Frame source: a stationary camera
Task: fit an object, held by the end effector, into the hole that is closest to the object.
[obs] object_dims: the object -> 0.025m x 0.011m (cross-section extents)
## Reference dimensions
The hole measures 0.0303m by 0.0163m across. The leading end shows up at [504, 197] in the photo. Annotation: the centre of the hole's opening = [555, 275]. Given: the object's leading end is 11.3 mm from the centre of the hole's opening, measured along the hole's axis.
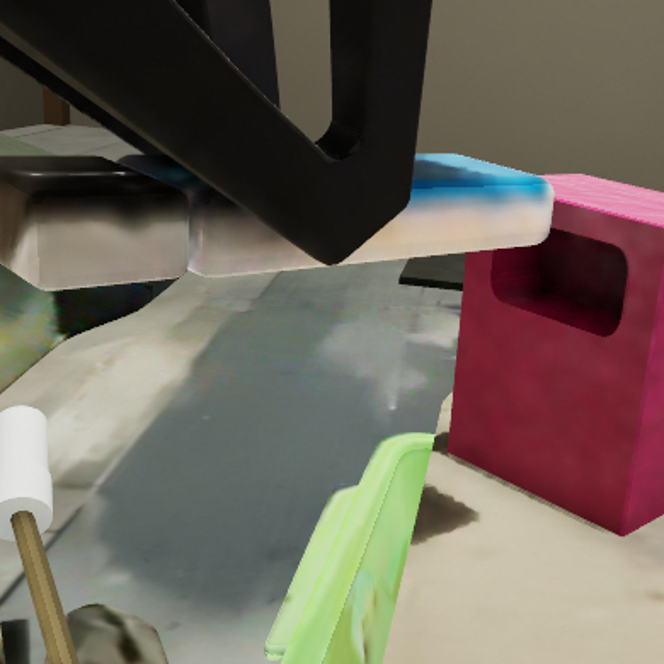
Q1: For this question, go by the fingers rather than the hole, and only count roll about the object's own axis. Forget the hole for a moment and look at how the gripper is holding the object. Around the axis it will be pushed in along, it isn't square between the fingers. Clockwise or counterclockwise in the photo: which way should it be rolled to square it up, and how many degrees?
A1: clockwise, 8 degrees
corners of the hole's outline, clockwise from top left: [497, 212], [631, 249], [617, 342], [488, 297]
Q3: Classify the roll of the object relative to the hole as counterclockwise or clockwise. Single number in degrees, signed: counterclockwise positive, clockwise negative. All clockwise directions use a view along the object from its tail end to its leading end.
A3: -1
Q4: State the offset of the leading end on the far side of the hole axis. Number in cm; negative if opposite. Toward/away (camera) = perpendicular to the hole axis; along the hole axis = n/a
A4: -0.04
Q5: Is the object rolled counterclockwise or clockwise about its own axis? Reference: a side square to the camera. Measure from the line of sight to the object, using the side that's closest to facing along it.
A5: clockwise
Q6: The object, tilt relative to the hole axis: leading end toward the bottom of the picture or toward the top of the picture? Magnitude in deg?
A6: down, 1°
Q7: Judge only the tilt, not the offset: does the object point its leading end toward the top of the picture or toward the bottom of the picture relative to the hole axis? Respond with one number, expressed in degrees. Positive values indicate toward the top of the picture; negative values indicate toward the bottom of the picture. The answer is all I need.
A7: -1
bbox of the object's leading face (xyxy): [453, 154, 562, 244]
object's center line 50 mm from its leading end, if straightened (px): [239, 214]
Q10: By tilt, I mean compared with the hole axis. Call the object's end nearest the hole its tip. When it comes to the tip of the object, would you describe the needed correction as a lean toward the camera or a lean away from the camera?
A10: Away
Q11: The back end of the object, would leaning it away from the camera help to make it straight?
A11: No
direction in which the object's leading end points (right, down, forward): [0.66, -0.15, 0.73]
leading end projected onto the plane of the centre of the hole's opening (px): [547, 195]
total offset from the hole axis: 1.41 cm
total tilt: 4°
